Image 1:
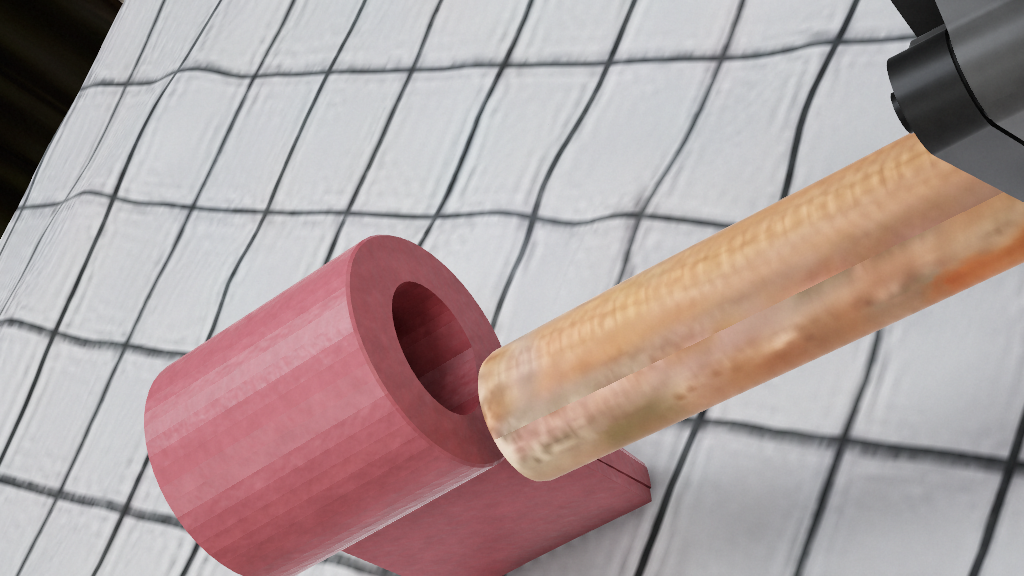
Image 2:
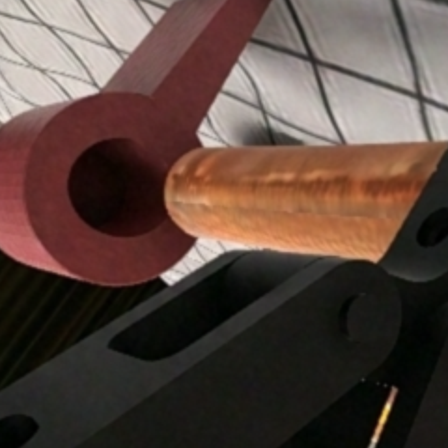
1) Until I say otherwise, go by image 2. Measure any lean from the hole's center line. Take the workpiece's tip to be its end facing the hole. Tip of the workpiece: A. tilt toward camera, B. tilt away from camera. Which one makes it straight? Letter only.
B
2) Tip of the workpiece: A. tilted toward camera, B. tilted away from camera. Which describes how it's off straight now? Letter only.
A
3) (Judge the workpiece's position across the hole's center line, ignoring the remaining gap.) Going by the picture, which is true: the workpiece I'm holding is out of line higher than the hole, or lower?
lower
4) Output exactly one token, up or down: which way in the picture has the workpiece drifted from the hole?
down
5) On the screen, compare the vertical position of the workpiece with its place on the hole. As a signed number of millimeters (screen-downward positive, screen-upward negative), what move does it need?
-1 mm
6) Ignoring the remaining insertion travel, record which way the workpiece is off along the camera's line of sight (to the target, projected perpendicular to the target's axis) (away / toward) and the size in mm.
Away, 19 mm
